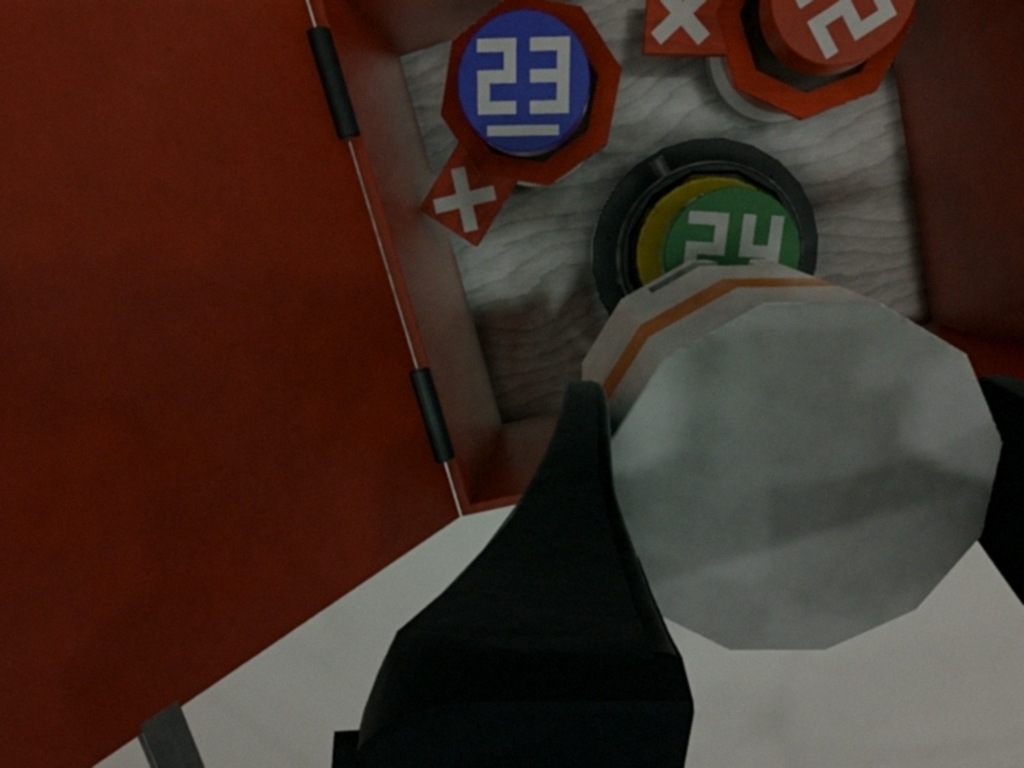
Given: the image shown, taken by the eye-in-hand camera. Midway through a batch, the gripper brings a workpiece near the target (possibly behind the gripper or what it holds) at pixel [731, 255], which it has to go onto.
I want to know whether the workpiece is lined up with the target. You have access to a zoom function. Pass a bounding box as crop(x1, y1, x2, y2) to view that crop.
crop(434, 160, 1024, 750)
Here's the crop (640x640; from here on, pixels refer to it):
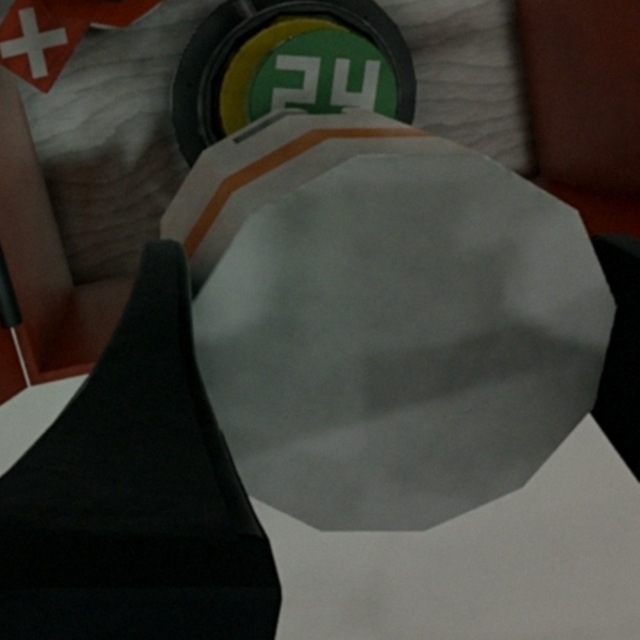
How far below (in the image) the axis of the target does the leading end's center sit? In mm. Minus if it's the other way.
31
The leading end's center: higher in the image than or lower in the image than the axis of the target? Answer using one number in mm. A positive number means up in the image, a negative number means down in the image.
-31
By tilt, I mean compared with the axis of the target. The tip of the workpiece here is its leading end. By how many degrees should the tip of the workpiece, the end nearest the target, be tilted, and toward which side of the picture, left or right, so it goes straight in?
4° to the right
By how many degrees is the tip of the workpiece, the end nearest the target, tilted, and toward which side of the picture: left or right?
4° to the left
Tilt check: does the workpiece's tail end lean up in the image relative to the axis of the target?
no
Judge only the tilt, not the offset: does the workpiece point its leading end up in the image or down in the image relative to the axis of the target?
up
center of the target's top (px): [322, 103]
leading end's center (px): [306, 255]
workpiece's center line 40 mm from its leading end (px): [374, 336]
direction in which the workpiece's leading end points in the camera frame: [0.02, -0.31, 0.95]
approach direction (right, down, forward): [0.09, -0.21, 0.97]
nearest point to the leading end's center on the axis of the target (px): [344, 105]
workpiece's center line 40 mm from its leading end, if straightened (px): [357, 312]
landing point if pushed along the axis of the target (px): [289, 236]
